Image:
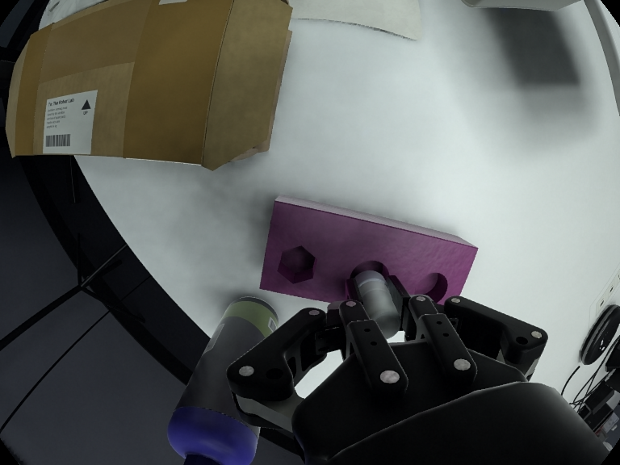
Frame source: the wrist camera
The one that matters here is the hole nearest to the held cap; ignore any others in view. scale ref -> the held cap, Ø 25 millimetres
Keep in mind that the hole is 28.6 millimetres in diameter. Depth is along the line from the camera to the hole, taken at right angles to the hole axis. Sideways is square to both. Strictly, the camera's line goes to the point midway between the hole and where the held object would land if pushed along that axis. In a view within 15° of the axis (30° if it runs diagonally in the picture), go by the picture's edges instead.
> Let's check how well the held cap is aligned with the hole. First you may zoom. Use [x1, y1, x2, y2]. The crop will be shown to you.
[280, 230, 410, 360]
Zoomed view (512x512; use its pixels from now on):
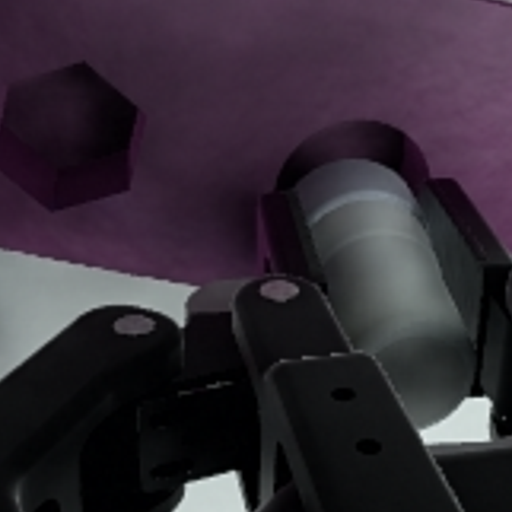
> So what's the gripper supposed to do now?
Tilt the held cap's rear end 3° further from the camera, pivoting on its leading end. Shift the held cap 3 mm to the right and 4 mm nearer to the camera. Then push it straight in.
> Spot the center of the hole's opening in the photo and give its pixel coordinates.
(353, 194)
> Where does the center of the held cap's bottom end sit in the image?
(347, 223)
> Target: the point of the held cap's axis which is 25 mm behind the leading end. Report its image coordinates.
(374, 290)
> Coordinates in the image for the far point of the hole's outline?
(381, 256)
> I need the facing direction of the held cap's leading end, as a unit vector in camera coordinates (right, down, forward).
[0.03, -0.22, 0.97]
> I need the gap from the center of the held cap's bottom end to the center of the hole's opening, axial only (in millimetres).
1 mm
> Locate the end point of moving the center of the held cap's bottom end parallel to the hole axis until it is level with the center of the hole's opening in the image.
(345, 220)
